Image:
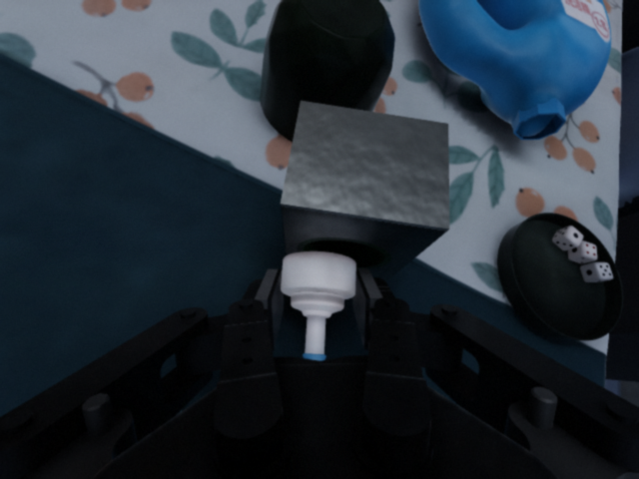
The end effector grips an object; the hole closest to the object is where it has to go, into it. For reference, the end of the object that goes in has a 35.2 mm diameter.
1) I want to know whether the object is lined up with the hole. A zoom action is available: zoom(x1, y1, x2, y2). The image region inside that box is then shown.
zoom(220, 160, 440, 380)
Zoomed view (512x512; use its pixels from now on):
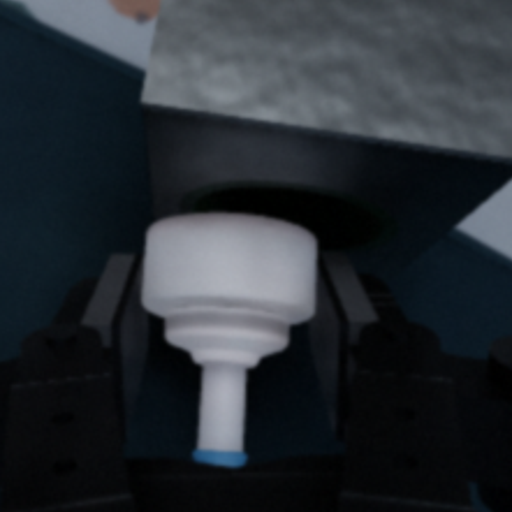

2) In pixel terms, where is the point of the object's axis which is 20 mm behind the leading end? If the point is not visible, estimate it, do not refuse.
x=226, y=335

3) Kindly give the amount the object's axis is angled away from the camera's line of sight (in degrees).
74

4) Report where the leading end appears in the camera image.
x=231, y=238

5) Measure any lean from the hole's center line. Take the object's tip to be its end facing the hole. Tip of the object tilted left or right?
Left

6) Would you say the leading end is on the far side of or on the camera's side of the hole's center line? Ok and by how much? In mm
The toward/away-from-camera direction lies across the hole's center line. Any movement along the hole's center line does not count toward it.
9 mm to the far side

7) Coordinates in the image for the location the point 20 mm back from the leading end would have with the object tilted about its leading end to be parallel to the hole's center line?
x=218, y=334

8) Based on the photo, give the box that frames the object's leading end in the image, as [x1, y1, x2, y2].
[147, 211, 316, 259]

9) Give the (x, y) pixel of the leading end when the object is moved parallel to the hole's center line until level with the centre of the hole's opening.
x=232, y=228

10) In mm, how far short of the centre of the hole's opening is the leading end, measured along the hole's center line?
2 mm

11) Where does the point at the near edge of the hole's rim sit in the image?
x=294, y=188

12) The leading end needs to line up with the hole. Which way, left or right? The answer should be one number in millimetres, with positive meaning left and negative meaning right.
-11

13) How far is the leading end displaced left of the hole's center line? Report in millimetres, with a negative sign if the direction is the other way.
11

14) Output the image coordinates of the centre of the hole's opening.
x=286, y=221
